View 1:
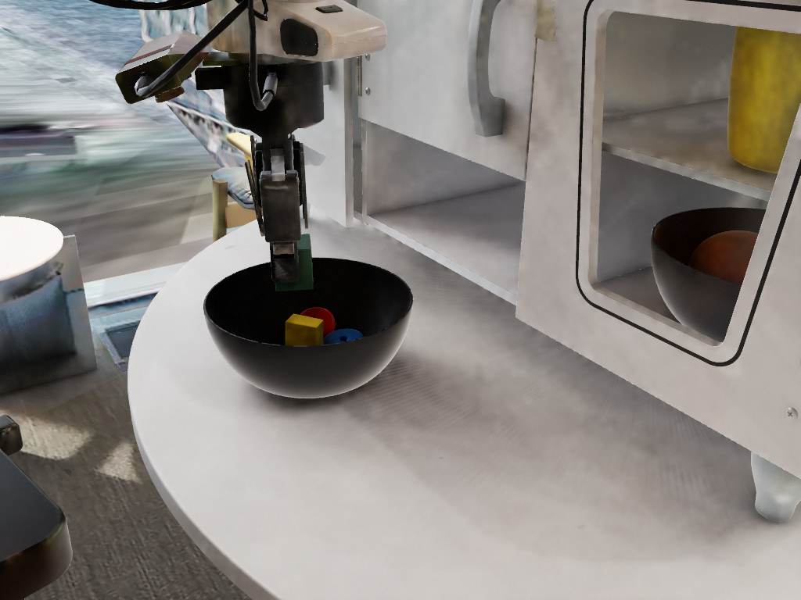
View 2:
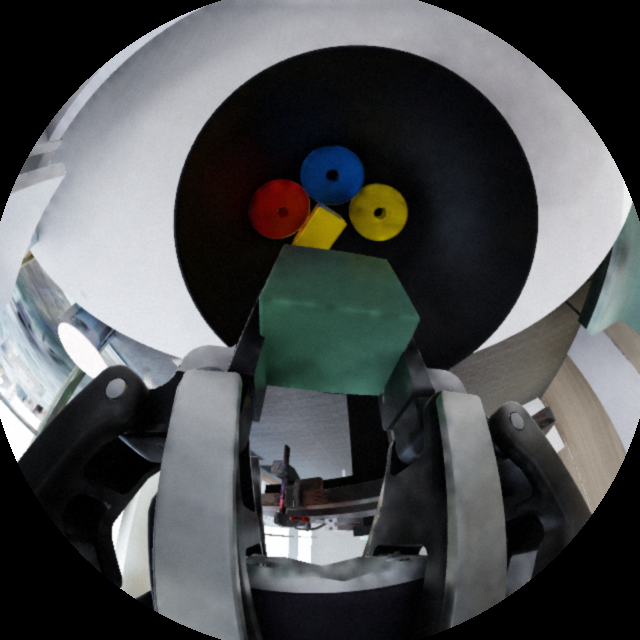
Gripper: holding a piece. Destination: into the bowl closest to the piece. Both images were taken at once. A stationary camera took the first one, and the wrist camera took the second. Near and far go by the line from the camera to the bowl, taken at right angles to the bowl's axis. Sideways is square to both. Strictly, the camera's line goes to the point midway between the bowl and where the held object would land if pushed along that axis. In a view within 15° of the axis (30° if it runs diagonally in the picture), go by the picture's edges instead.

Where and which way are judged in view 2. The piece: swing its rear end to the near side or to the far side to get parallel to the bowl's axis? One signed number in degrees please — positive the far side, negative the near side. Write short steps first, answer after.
If it were straight, the piece would be seen about 29° from end-on
It's seen about 29° from end-on
Its rear end leans 29 - 29 = 0°
=> 0

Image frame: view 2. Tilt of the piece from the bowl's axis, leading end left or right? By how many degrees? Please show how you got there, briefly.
Leading end at (329, 288)
30 mm back along its center line: (331, 342)
If it were straight, that would be at (333, 341)
The difference has a component of 1.7 px left
At about 3.64 px/mm, that's 1.7 / 3.64 = 0.5 mm
Its rear end leans asin(0.5 / 30) = 1° that way, so its leading end points right
=> right, 1°

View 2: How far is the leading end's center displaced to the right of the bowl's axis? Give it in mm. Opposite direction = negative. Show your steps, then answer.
Leading end at (329, 288), bowl at (382, 261)
Gap along the axis ≈ 5.8 mm
Pushed straight in, it lands at (329, 281)
Its miss has a component of 56.7 px left
Scale that way ≈ 2.54 px/mm
Offset = 56.7 / 2.54 = 22.3 mm
=> -22.3
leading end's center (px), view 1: (294, 281)
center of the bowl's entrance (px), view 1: (309, 296)
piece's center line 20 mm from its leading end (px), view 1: (292, 259)
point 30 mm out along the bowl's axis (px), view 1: (308, 263)
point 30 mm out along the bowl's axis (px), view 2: (406, 302)
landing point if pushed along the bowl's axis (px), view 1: (294, 288)

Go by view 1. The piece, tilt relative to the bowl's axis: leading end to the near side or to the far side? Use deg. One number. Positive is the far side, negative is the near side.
-1

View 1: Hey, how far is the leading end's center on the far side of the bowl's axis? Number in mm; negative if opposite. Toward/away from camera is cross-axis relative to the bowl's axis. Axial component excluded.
+18.9
